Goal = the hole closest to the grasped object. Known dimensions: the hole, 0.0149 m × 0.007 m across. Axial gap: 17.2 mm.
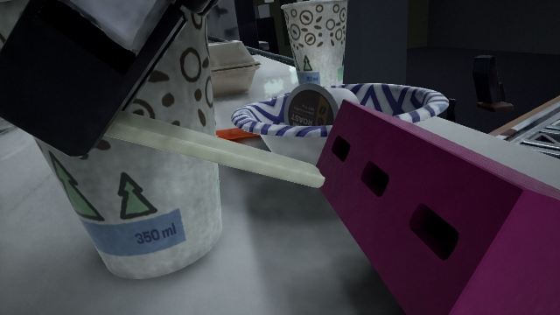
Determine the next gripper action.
Move the grasped object 0.4 cm up in the image. Then slide it straight in.
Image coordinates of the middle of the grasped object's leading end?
(320, 177)
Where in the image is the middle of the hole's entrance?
(374, 178)
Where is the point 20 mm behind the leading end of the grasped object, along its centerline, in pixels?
(252, 159)
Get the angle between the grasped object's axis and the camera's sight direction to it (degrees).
66
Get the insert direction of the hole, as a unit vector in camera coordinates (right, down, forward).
[0.92, 0.27, 0.28]
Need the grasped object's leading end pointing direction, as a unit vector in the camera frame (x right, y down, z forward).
[0.93, 0.26, 0.28]
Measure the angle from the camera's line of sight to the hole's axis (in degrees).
58
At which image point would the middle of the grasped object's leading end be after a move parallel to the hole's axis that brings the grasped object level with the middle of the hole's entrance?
(371, 191)
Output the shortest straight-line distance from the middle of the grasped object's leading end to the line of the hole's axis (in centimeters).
0.4
